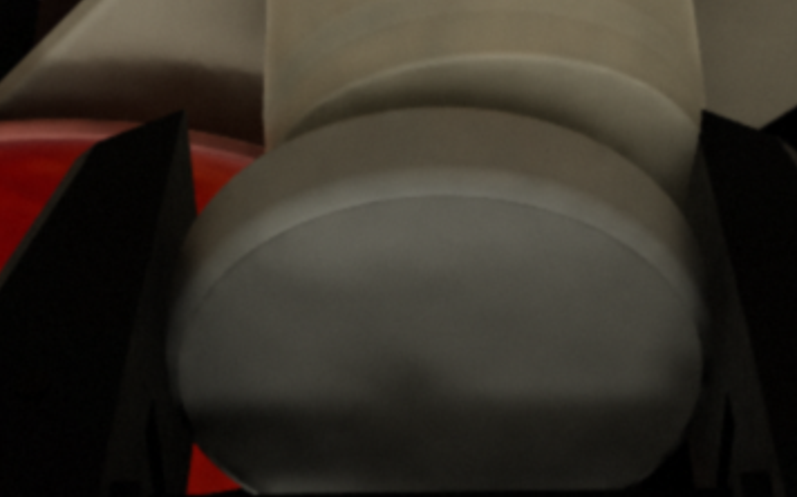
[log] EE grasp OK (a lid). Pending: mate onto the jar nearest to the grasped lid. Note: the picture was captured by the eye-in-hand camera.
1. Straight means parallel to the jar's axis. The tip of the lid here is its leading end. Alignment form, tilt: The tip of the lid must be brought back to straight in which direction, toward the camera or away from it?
The tip must be brought back 14° toward the camera.
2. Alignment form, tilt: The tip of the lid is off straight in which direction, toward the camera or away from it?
The tip is off straight by 14° away from the camera.
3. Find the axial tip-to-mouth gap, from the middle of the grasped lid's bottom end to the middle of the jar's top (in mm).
10.9 mm
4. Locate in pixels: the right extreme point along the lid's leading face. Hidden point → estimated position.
(705, 296)
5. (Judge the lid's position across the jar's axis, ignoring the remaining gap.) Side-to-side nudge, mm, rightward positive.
4.5 mm
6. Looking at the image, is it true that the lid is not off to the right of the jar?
Yes
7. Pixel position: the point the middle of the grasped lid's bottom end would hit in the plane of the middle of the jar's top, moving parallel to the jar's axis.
(437, 197)
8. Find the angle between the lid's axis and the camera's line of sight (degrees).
47°
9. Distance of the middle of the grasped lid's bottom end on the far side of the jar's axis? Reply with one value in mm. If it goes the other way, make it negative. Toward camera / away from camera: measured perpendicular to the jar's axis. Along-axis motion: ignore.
+0.4
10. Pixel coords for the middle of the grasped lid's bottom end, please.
(440, 305)
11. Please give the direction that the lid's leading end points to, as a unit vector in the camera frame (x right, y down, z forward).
[-0.03, -0.68, 0.73]
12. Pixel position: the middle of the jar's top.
(488, 193)
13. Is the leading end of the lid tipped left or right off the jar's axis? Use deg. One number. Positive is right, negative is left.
0
